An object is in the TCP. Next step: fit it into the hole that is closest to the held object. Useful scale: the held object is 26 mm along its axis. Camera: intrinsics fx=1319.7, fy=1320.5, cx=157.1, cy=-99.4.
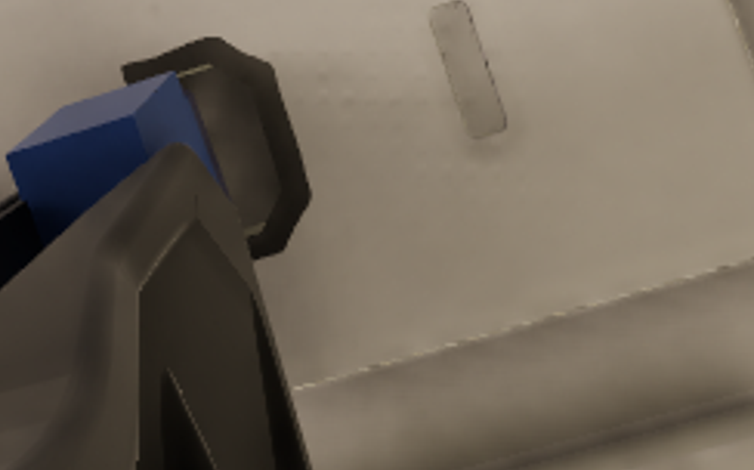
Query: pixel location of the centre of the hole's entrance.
[221, 151]

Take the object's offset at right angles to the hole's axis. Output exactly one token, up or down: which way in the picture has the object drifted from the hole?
down

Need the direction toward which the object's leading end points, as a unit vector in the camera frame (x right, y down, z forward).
[0.24, -0.11, 0.97]

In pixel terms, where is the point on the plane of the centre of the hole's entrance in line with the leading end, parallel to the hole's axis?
[183, 158]

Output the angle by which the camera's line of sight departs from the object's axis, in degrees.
21°

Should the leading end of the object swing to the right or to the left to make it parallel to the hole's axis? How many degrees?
Can't tell exactly from this view: probably between 20° left and 17° right. A closer look or another angle would help.

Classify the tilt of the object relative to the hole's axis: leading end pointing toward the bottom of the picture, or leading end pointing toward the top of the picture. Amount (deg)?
Hard to tell from this view: probably between 27° up and 11° down. A closer look or another angle would help.

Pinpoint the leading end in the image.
[178, 160]

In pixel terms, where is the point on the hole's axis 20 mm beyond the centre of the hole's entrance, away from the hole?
[197, 164]
